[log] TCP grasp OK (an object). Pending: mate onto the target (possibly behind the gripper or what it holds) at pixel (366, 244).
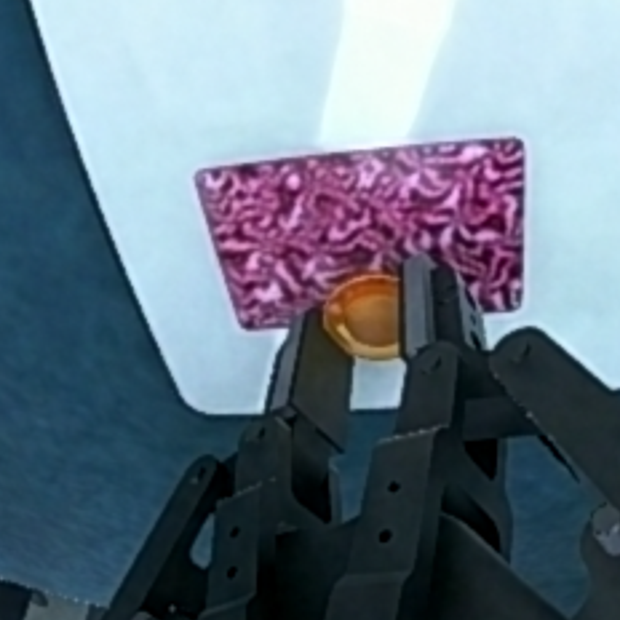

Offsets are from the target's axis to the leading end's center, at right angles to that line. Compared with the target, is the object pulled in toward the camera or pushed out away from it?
Pushed out
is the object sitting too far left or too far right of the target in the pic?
too far right
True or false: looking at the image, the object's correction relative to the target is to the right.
False
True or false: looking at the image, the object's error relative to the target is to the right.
True
